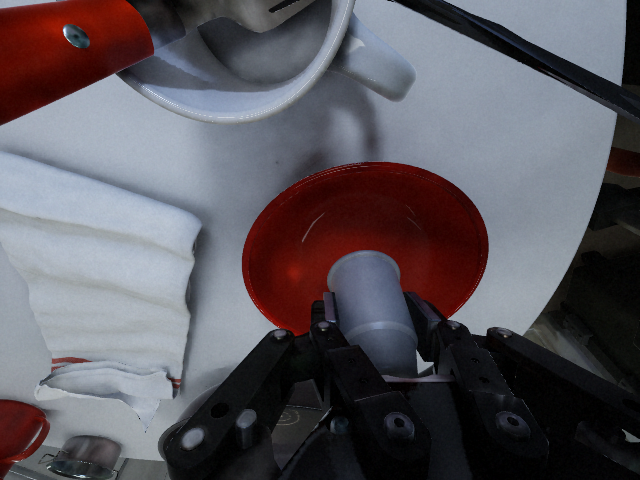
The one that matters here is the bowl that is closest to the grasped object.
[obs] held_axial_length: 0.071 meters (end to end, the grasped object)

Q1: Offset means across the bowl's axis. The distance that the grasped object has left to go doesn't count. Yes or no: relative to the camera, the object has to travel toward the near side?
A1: No
